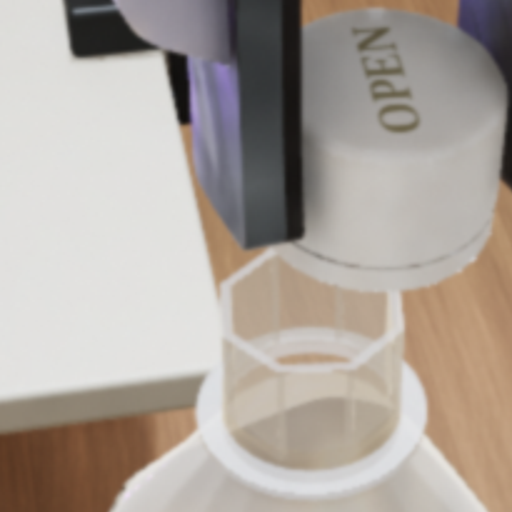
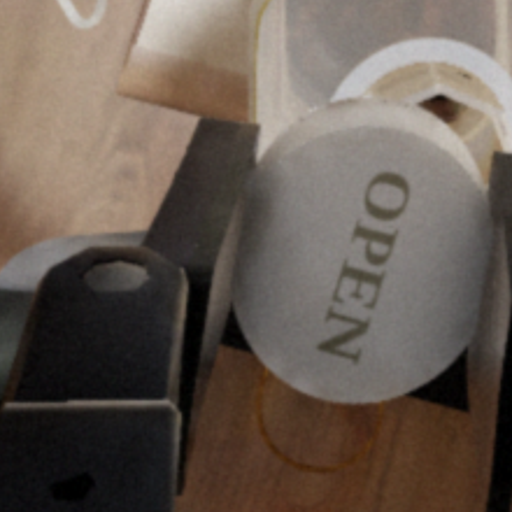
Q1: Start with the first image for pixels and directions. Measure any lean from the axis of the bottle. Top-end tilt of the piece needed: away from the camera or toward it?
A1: The top end needs tilting 3° away from the camera.
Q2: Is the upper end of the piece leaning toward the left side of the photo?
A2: No
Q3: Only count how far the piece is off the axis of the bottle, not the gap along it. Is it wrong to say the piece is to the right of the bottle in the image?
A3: No
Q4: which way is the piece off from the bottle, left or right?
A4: right
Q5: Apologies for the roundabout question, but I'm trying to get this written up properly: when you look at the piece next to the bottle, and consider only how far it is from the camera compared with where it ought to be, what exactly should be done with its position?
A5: Move it closer to the camera
